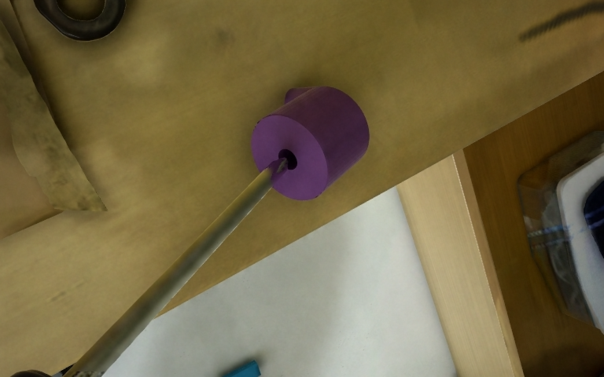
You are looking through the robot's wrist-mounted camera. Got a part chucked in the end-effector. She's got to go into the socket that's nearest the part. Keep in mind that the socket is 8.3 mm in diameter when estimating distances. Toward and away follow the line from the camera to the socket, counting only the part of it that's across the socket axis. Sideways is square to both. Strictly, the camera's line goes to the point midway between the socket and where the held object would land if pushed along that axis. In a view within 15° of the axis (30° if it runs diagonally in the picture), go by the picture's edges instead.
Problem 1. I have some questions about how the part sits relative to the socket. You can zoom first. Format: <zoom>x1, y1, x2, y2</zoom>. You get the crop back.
<zoom>200, 100, 320, 220</zoom>
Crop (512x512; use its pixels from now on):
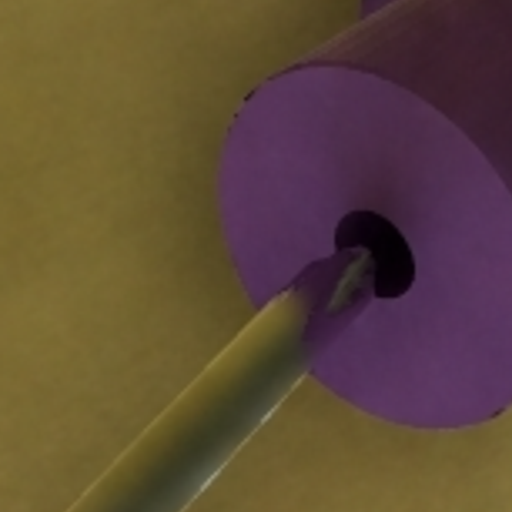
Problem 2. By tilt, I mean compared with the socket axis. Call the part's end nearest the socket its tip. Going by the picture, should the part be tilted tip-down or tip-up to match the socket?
tip-down
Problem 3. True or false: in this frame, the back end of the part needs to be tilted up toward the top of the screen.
True
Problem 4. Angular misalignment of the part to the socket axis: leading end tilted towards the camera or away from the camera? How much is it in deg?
7 deg away
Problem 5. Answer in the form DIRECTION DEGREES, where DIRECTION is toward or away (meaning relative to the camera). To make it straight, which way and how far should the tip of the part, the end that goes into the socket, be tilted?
toward 7
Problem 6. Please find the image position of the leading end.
(363,257)
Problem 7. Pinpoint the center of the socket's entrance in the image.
(374,254)
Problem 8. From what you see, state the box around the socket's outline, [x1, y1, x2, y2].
[335, 209, 414, 298]
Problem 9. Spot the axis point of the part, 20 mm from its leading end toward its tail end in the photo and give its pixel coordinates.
(248,381)
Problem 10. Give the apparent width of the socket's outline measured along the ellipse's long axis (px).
98
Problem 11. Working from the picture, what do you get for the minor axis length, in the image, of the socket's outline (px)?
67
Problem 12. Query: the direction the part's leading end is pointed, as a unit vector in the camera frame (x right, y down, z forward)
[0.41, -0.51, 0.75]
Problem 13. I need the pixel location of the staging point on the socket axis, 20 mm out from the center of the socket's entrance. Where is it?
(223,365)
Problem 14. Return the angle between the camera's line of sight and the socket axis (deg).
47
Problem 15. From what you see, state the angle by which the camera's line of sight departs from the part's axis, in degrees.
40
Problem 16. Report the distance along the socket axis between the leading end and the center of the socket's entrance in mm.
1.5 mm
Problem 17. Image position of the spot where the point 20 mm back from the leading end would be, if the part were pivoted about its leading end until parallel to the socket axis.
(210,369)
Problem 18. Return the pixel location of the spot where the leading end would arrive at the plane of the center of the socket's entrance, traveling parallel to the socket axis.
(374,250)
